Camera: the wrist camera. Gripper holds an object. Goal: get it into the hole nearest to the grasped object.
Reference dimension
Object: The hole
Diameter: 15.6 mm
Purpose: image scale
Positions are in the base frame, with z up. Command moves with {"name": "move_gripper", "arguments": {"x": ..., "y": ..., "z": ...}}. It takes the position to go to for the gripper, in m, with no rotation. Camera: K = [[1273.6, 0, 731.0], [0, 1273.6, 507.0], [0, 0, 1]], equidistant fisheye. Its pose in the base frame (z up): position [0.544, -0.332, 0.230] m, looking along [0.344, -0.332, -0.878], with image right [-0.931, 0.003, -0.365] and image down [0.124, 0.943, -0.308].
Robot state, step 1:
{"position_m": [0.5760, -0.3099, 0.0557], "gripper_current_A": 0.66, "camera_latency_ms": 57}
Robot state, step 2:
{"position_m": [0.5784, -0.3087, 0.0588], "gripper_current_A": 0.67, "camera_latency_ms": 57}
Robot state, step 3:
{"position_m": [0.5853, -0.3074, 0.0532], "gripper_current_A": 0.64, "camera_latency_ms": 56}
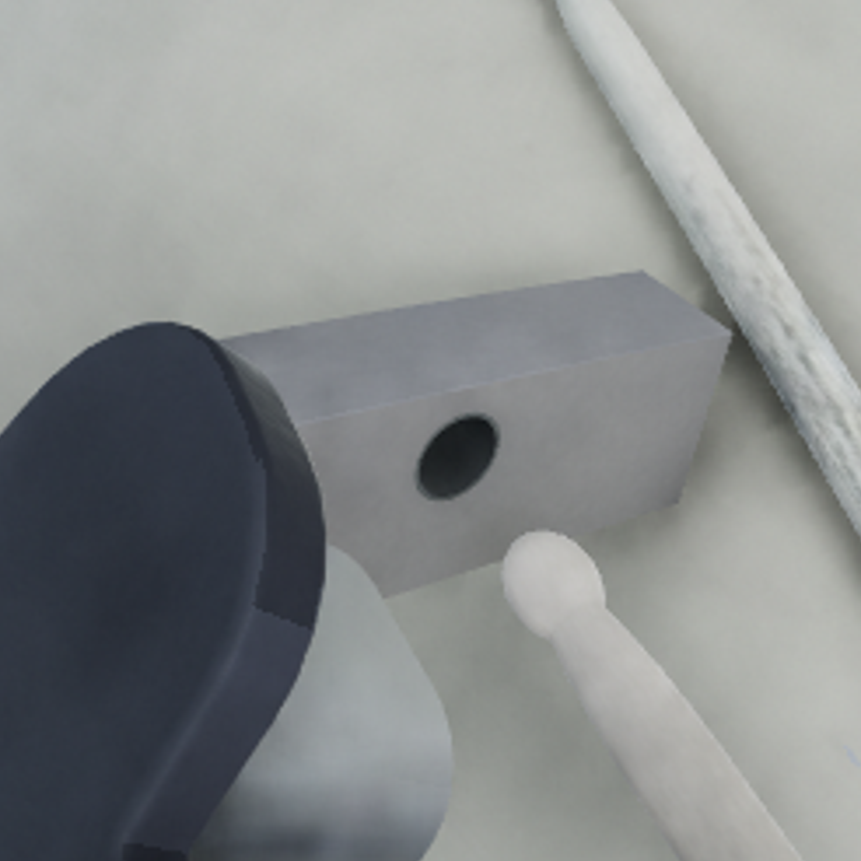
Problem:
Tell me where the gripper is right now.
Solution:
[0.5853, -0.3074, 0.0532]
